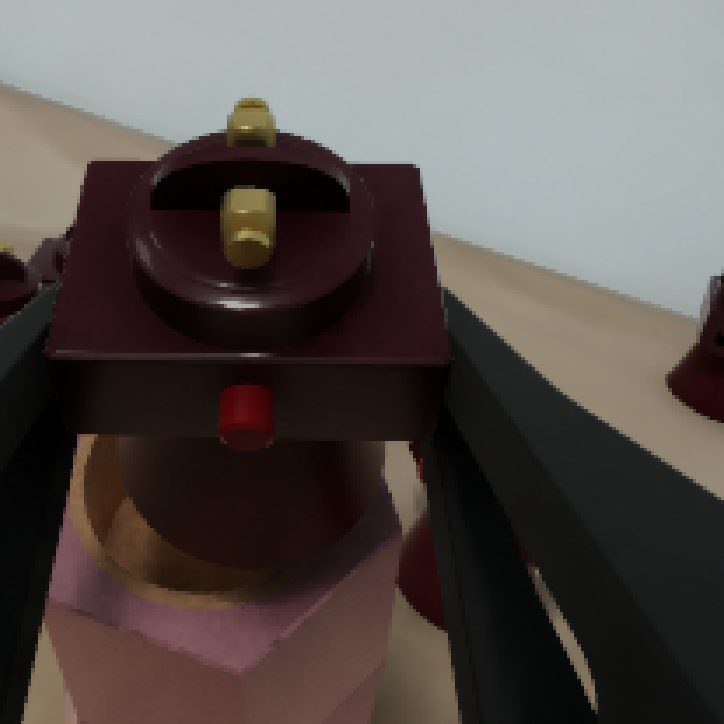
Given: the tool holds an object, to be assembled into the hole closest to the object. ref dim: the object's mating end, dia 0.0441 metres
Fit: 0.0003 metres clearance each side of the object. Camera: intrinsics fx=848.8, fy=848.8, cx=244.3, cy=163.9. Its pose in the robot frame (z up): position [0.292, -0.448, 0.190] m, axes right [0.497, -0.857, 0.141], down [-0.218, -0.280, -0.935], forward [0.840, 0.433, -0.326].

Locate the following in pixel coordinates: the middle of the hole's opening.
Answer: x=209, y=468
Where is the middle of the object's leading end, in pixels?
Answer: x=251, y=433
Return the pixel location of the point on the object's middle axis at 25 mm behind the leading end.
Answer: x=250, y=347
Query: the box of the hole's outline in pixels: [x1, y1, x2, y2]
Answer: [83, 370, 335, 592]
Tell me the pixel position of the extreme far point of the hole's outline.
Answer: x=204, y=370
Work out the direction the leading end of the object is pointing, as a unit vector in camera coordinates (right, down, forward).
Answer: [0.01, 0.72, 0.69]
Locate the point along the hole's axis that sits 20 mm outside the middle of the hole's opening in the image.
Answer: x=202, y=396
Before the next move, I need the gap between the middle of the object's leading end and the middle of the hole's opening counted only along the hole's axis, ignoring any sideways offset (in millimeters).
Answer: 14.0
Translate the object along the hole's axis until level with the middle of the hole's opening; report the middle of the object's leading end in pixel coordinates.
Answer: x=253, y=482
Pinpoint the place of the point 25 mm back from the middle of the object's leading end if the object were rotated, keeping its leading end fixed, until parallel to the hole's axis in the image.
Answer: x=246, y=328
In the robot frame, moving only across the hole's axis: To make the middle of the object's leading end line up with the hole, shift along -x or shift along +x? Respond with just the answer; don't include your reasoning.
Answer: -x
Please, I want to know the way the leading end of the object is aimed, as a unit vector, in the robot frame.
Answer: [0.43, 0.09, -0.90]
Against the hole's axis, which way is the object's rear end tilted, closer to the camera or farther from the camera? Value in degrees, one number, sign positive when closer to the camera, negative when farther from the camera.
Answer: 7.9
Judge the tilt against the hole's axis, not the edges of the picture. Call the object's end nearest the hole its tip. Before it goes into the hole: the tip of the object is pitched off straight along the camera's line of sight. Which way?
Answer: Away from the lens
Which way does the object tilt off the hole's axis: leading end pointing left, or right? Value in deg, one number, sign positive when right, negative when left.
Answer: -0.9
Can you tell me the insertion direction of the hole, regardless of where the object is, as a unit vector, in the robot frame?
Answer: [0.34, 0.00, -0.94]
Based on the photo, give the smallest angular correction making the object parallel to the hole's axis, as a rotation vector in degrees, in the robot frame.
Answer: [-5, 6, -2]
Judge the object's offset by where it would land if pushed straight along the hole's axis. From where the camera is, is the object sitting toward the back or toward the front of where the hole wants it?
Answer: front
